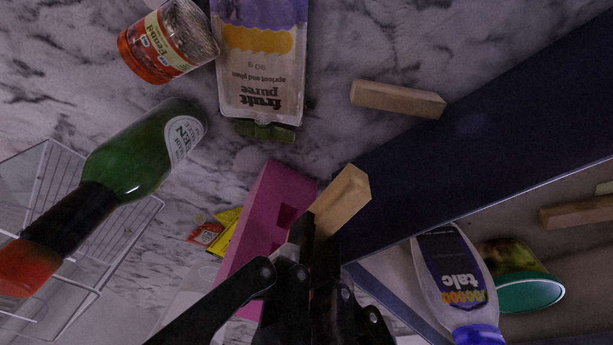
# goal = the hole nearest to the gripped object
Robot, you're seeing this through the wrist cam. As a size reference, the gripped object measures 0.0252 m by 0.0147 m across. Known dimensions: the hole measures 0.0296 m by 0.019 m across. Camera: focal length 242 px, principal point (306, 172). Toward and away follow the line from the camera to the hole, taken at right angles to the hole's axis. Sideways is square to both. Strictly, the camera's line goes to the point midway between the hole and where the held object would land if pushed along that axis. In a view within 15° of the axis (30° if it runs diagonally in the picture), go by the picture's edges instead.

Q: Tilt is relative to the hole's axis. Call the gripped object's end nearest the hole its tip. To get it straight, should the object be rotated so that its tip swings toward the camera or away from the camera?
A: Away from the camera
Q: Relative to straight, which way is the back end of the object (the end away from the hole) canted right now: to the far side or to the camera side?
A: Far side
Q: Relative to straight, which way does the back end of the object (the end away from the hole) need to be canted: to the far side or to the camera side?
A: Camera side
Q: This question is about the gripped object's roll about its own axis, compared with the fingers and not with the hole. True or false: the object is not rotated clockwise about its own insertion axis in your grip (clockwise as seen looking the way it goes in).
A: False
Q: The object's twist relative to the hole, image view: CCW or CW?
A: CW
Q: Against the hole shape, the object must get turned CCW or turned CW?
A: CCW
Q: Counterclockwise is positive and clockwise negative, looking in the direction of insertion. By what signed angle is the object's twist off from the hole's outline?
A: -5.6°
